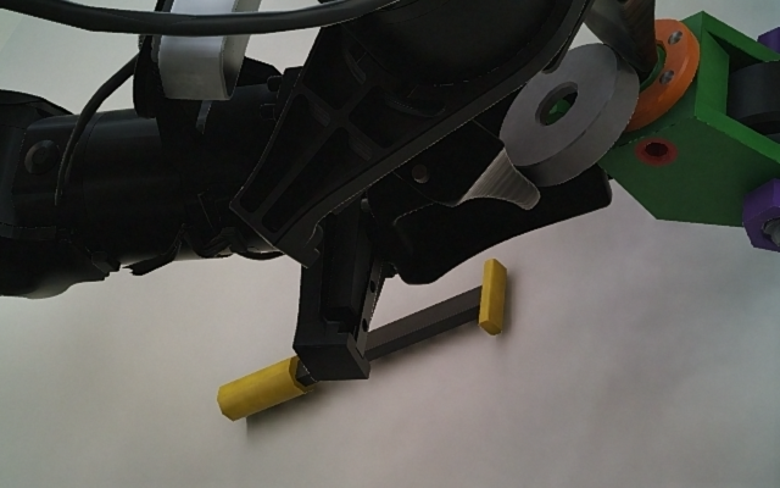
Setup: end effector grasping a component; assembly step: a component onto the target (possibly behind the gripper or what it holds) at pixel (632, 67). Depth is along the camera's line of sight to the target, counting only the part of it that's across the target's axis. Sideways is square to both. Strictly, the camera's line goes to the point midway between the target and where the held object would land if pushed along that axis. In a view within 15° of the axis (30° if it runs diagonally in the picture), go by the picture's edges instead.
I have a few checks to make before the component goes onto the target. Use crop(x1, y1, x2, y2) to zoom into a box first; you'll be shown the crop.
crop(320, 0, 770, 450)
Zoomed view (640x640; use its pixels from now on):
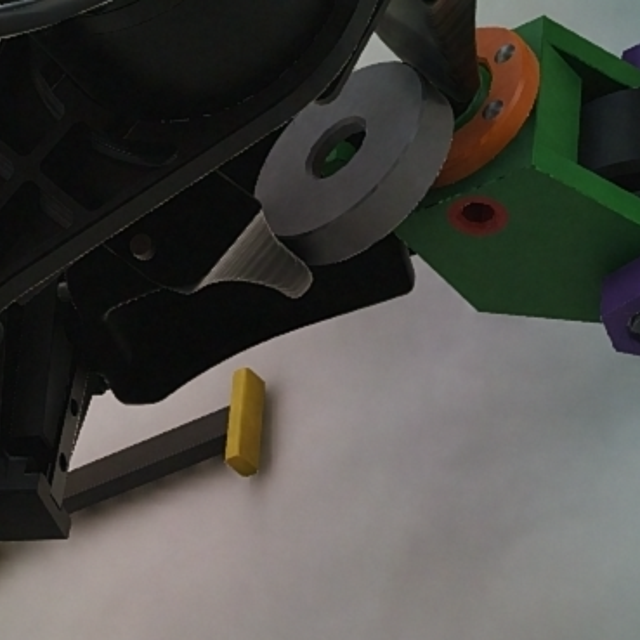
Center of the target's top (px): [444, 96]
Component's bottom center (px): [366, 177]
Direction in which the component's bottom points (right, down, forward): [0.69, 0.56, 0.47]
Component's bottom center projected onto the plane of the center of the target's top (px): [379, 188]
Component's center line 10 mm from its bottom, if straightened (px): [338, 149]
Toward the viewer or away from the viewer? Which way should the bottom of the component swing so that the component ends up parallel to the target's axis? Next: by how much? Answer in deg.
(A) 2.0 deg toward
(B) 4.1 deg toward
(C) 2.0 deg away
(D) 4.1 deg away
D
